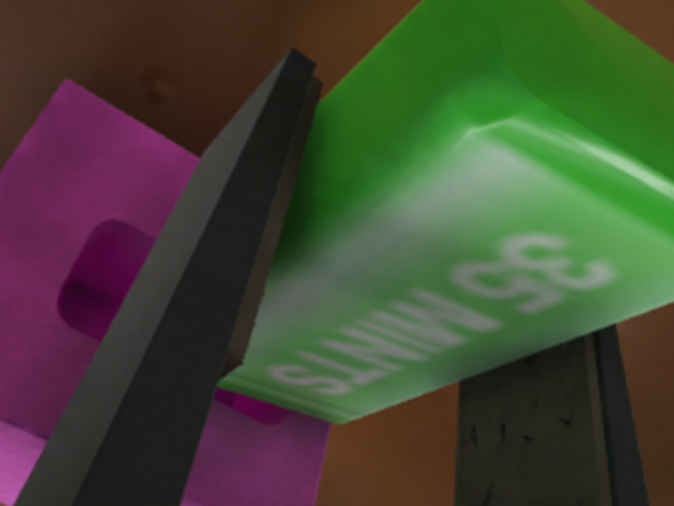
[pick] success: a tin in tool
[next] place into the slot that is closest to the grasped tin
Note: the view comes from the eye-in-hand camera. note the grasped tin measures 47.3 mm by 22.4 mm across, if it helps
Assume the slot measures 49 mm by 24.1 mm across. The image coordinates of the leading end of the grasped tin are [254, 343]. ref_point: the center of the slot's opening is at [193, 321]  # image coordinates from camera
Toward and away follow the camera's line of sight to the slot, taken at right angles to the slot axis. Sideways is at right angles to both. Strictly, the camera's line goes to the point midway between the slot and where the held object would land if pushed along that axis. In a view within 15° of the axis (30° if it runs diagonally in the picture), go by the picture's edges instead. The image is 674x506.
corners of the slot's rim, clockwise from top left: [103, 209], [312, 325], [285, 434], [46, 315]
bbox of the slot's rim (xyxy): [46, 209, 312, 434]
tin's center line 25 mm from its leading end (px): [327, 298]
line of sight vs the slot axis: 32 degrees
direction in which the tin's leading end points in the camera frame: [-0.52, 0.45, 0.73]

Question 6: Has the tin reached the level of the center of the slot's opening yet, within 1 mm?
yes
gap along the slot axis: 0.7 mm
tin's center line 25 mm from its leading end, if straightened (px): [326, 296]
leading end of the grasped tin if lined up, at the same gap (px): [195, 319]
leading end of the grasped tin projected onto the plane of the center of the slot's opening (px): [253, 344]

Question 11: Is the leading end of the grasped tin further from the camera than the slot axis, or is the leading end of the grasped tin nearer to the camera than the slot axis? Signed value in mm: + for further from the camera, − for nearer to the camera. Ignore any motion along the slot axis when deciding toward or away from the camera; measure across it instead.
8.1

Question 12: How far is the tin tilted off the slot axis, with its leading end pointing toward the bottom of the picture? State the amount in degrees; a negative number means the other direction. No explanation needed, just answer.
-1

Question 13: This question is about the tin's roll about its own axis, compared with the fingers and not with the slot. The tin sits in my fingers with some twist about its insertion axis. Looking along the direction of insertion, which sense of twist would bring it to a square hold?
Clockwise

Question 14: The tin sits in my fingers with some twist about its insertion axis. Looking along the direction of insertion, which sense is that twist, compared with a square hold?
Counterclockwise

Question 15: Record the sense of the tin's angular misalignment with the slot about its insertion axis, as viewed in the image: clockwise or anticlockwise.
anticlockwise

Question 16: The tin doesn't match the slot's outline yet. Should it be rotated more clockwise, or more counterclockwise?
It should be rotated more clockwise.

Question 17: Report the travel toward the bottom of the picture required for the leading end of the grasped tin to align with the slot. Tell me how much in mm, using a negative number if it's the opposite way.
-10.2

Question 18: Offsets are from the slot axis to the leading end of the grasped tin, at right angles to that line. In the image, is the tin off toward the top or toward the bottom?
Bottom
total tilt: 1 degree
